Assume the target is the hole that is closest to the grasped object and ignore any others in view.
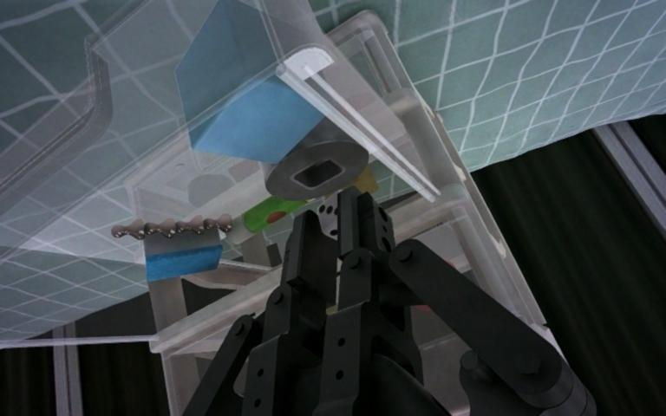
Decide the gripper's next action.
Swing the grasped object's back end 3° right and 20° away from the camera, pivoting on its leading end. Twist it 13° clockwise, as seen from its back end. Move the grasped object 4.0 mm left. Then push it straight in.
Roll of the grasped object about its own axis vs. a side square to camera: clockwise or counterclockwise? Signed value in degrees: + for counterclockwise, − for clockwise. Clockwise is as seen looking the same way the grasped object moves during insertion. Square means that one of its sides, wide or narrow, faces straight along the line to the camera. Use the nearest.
33
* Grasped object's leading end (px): (338, 204)
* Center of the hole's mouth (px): (318, 173)
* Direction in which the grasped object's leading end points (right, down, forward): [-0.20, -0.71, 0.68]
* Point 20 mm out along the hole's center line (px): (332, 211)
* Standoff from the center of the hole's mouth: 17.8 mm
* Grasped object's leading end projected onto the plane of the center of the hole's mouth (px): (326, 170)
